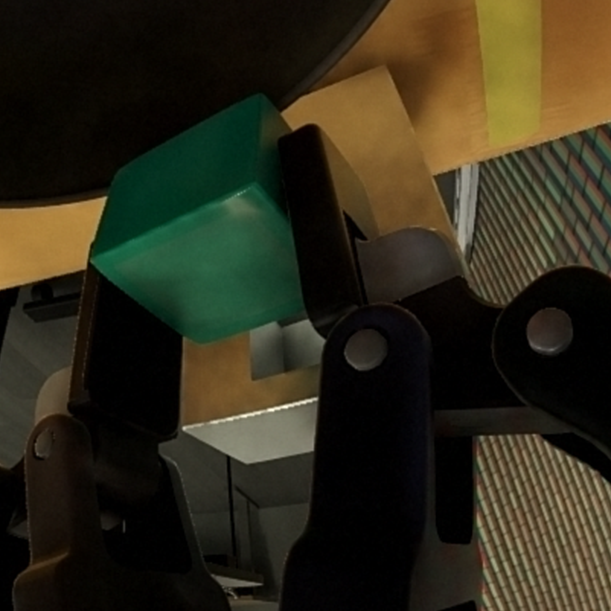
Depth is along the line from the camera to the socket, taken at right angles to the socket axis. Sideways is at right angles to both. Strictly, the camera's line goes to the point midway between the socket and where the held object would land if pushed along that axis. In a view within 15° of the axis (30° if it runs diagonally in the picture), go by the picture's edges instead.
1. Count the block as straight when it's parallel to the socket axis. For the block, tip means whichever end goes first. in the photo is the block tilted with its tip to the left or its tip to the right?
right

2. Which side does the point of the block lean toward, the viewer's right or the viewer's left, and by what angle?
The viewer's right, 4°

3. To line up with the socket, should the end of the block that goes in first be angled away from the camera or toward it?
away

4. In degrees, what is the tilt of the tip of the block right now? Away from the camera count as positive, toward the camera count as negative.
-6°

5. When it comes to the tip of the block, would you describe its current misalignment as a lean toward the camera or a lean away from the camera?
Toward

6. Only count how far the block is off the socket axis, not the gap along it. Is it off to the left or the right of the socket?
left
